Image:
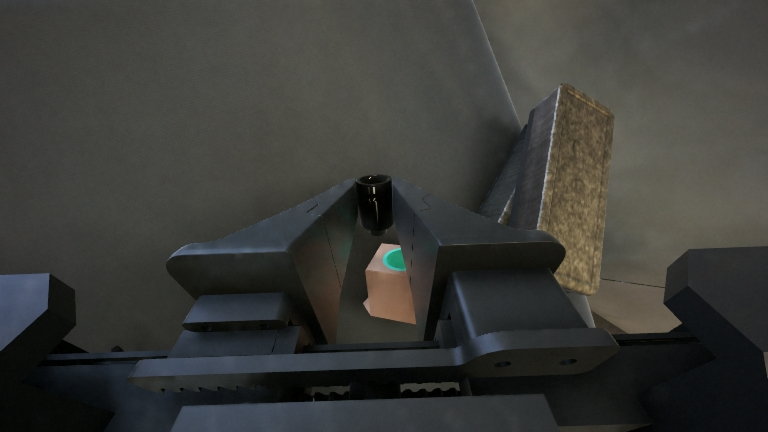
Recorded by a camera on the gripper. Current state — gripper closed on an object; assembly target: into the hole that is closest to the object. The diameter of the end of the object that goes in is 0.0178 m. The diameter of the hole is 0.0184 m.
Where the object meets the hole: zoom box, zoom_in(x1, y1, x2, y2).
zoom_in(290, 160, 430, 300)
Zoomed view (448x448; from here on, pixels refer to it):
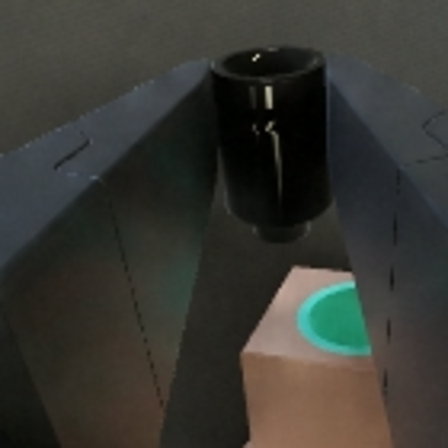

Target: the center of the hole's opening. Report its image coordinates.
(360, 315)

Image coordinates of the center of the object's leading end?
(282, 231)

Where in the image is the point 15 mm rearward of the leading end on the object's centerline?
(275, 148)

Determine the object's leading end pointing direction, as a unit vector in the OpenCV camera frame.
[0.06, 0.90, 0.42]

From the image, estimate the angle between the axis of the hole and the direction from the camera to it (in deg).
56

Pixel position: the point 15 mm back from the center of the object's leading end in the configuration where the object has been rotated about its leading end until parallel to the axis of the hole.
(275, 148)

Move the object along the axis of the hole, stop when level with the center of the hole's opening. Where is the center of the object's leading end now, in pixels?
(289, 315)

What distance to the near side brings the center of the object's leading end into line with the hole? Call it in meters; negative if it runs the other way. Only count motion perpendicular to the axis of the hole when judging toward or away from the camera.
+0.0014

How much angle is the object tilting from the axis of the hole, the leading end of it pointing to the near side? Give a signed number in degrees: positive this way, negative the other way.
-1

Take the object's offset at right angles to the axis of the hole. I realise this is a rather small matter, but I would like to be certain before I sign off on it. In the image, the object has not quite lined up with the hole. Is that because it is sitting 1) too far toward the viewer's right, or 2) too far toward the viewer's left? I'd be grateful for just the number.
2

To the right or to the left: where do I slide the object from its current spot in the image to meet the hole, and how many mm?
To the right, 12.4 mm

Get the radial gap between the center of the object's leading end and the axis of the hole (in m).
0.0125
